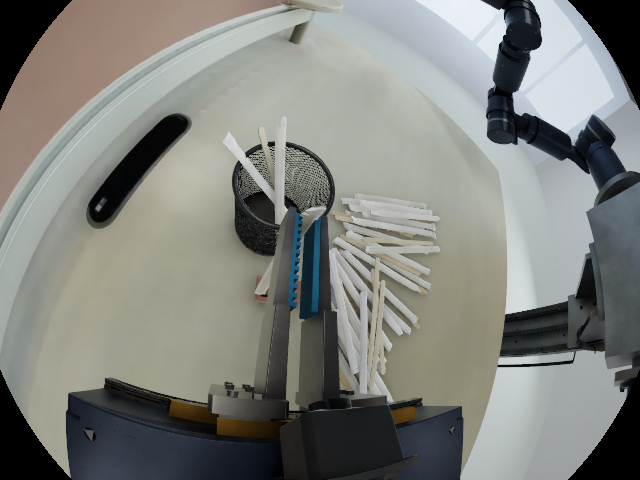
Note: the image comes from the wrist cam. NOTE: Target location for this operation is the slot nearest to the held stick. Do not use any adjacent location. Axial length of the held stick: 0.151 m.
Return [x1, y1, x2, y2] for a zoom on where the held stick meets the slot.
[200, 240, 300, 340]
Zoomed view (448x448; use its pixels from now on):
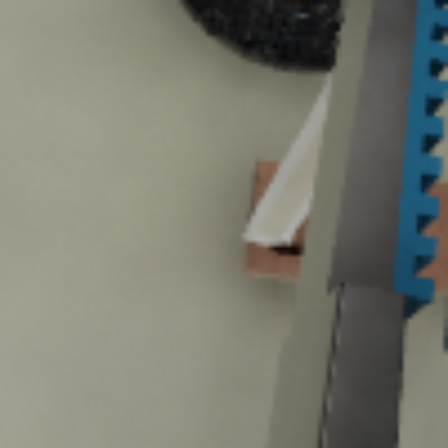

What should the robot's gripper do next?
Tilt the held stick's rear end 4° left and 9° down in the image, pivoting on its leading end. Move the held stick 7.1 mm right. Then slide it straight in.
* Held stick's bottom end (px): [265, 239]
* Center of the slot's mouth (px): [291, 247]
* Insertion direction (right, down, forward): [-0.34, 0.32, 0.88]

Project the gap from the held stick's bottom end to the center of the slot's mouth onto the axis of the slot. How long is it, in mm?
Unclear from nearly end-on: probably 0 to 21 mm. A look from the side would help.
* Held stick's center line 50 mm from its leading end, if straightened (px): [292, 208]
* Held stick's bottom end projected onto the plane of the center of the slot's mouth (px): [261, 244]
